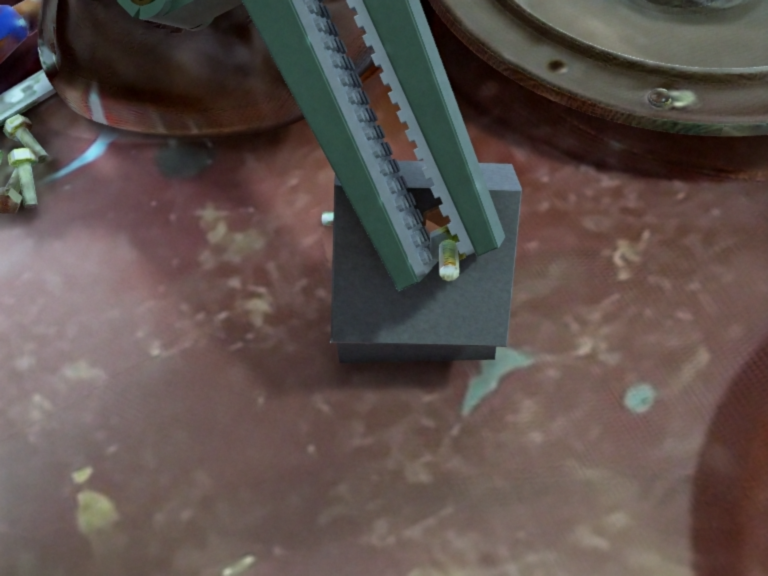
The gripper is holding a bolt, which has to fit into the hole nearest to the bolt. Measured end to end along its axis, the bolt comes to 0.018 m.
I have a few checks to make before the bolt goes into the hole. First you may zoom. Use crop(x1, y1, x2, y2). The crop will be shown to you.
crop(380, 160, 520, 300)
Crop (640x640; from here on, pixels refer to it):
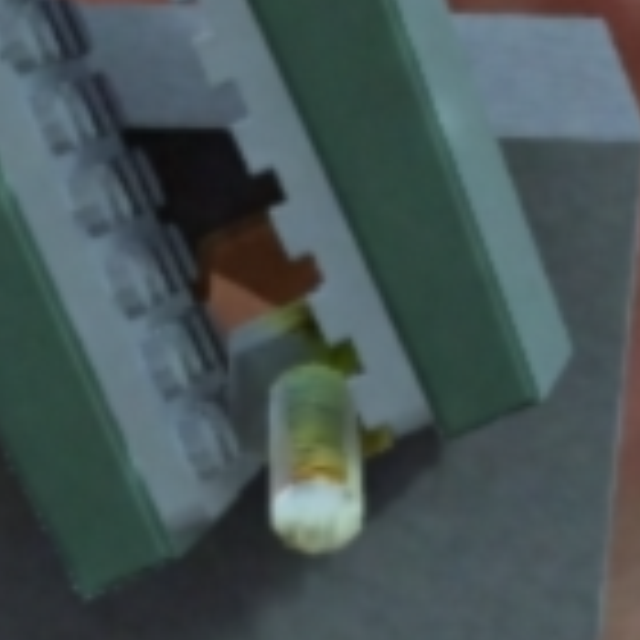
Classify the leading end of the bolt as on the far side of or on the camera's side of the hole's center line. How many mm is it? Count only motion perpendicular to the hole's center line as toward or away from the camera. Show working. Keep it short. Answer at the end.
Leading end at (310, 373), hole at (302, 295)
Gap along the axis ≈ 14.1 mm
Pushed straight in, it lands at (289, 267)
Its miss has a component of 30.1 px towards the camera
Scale that way ≈ 18.46 px/mm
Offset = 30.1 / 18.46 = 1.6 mm
Answer: camera's side, 1.6 mm
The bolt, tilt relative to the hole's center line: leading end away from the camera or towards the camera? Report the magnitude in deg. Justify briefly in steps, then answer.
If it were straight, the bolt would be seen about 23° from end-on
It's seen about 21° from end-on
Its rear end leans 23 - 21 = 2° towards the camera, so its leading end points away from the camera
Answer: away, 2 degrees
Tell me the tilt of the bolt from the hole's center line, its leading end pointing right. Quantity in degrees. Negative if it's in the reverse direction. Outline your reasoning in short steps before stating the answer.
Leading end at (310, 373)
10 mm back along its center line: (323, 450)
If it were straight, that would be at (326, 455)
The difference has a component of 2.2 px left
At about 21.71 px/mm, that's 2.2 / 21.71 = 0.1 mm
Its rear end leans asin(0.1 / 10) = 1° that way, so its leading end points right
Answer: 1
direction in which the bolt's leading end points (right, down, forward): [-0.01, -0.39, 0.92]
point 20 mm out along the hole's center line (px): (333, 450)
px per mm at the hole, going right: 19.9
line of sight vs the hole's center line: 22 degrees
